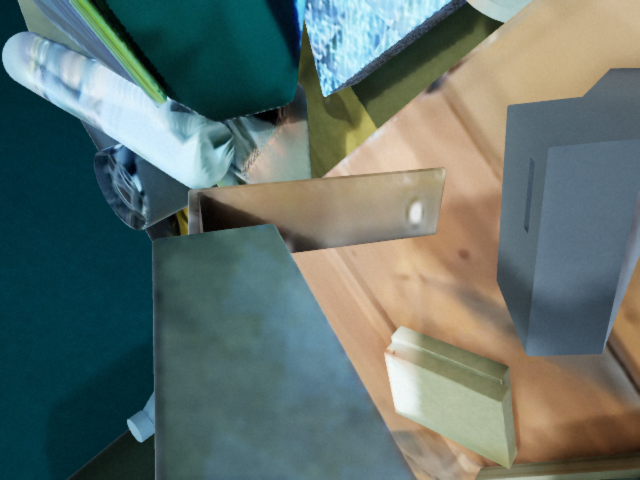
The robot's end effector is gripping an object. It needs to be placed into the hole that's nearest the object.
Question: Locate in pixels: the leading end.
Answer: [440, 201]
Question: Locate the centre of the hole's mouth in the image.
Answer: [529, 196]
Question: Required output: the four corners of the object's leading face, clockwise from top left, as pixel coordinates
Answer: [443, 166], [448, 169], [436, 235], [433, 231]
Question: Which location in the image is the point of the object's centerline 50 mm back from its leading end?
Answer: [250, 218]
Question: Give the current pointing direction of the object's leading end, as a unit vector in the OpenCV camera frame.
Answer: [0.97, -0.10, 0.22]
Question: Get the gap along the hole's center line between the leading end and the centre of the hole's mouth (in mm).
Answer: 22.4 mm
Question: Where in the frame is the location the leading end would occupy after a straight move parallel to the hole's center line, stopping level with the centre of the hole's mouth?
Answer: [529, 194]
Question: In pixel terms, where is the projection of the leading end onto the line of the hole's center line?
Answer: [440, 203]
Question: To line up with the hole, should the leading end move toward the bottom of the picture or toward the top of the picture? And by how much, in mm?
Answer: down, 0.5 mm
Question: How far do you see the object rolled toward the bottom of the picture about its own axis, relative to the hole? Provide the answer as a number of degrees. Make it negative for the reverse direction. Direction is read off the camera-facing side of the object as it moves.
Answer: 0
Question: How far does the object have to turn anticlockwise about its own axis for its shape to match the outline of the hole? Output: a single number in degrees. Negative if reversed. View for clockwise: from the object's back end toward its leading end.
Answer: 0
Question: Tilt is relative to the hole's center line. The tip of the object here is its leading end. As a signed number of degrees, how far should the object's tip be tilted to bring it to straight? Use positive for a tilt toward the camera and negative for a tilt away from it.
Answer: +22°
